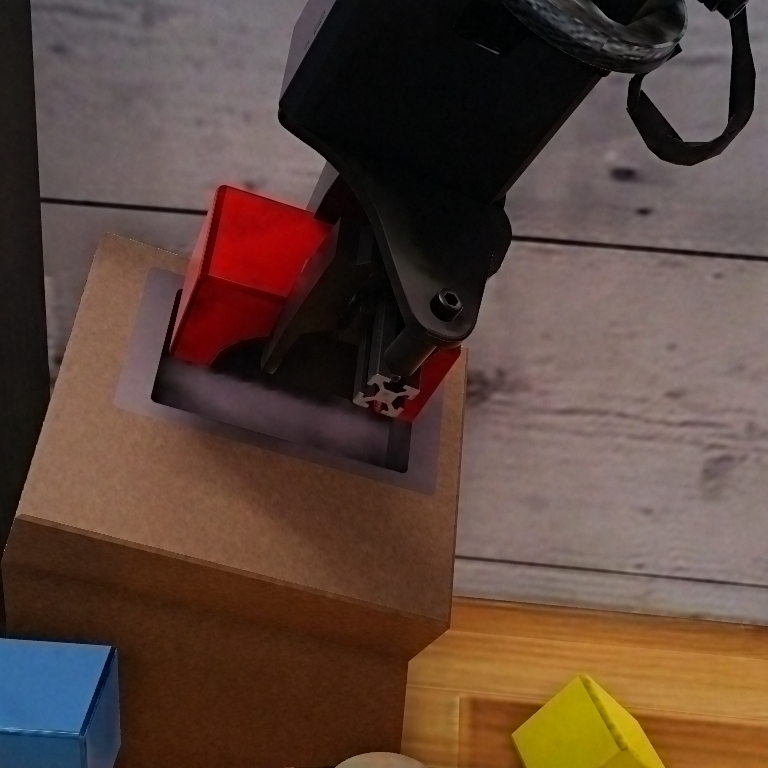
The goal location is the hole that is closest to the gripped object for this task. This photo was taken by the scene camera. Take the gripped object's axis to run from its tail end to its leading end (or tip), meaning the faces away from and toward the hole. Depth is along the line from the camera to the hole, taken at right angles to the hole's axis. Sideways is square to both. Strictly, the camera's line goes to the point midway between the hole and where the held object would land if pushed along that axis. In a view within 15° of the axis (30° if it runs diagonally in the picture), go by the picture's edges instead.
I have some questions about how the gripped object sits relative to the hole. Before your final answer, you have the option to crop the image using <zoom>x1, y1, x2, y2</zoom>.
<zoom>80, 90, 540, 550</zoom>
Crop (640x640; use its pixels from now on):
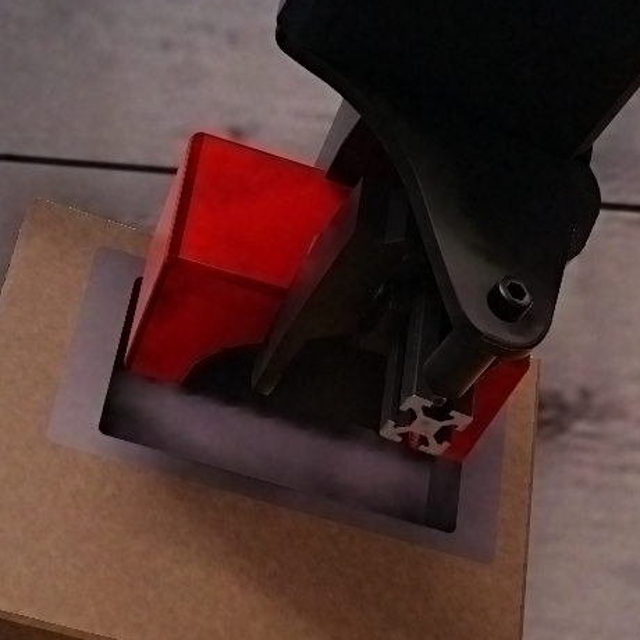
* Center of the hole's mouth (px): [294, 404]
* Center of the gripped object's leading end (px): [307, 351]
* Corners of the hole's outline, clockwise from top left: [135, 274], [470, 379], [455, 535], [96, 432]
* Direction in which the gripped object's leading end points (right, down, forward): [-0.36, 0.55, 0.75]
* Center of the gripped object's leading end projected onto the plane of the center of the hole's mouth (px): [283, 390]
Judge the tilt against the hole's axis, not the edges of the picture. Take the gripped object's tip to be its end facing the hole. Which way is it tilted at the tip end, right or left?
right
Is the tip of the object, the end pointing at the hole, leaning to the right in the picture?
Yes
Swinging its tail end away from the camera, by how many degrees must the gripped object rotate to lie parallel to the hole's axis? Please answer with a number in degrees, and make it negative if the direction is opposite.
-3
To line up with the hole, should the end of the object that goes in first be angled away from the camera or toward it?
away
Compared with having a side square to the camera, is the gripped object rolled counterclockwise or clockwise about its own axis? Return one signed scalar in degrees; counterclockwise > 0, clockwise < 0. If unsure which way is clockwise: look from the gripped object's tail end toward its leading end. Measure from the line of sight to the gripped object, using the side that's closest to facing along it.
15
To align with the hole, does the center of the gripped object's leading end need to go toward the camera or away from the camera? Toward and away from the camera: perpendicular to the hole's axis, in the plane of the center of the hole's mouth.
Toward
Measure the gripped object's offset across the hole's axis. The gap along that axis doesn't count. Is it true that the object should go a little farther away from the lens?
No
